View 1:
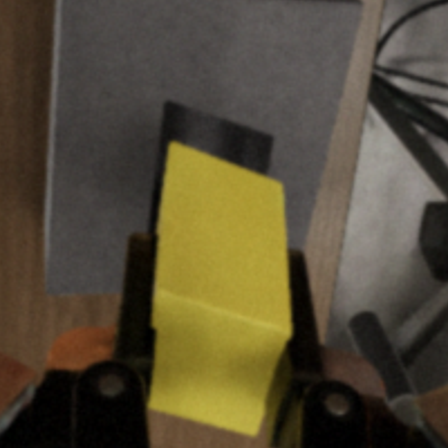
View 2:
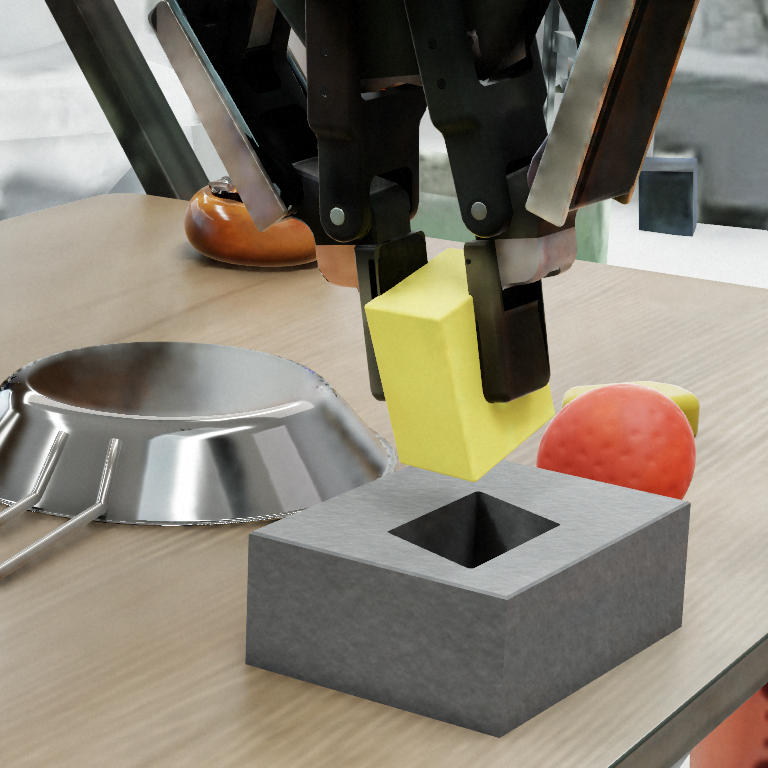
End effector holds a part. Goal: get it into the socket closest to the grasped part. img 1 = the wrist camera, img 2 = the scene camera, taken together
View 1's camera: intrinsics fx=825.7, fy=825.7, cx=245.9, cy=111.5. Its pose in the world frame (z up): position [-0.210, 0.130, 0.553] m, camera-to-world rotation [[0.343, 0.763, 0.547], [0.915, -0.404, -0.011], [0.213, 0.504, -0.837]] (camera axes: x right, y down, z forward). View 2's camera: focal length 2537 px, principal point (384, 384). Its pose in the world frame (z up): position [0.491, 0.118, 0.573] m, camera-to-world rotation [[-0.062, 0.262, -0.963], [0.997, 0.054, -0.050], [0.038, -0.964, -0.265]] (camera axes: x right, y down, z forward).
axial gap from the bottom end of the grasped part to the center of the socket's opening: 0.020 m
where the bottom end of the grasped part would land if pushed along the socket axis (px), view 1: (201, 171)
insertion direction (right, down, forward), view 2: [-0.04, 0.96, 0.26]
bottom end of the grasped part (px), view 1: (215, 220)
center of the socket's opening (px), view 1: (209, 187)
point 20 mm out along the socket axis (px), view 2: (478, 447)
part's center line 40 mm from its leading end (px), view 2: (444, 282)
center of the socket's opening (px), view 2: (474, 528)
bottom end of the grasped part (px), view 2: (478, 439)
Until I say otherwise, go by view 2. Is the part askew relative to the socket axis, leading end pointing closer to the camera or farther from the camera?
farther
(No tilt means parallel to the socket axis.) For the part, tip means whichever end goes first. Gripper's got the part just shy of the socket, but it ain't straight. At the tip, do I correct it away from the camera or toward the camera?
Toward
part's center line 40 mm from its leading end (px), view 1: (211, 370)
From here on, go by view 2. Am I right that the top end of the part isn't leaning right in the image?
Yes
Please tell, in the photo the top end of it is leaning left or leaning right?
left
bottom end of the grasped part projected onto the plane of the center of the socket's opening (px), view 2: (474, 520)
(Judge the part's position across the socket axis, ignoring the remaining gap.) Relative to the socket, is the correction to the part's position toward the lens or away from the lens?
Toward the lens
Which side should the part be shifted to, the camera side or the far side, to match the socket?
The camera side, 6 mm.
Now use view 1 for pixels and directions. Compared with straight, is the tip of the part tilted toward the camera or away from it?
The tip is tilted 7° toward the camera.
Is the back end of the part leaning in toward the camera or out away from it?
away
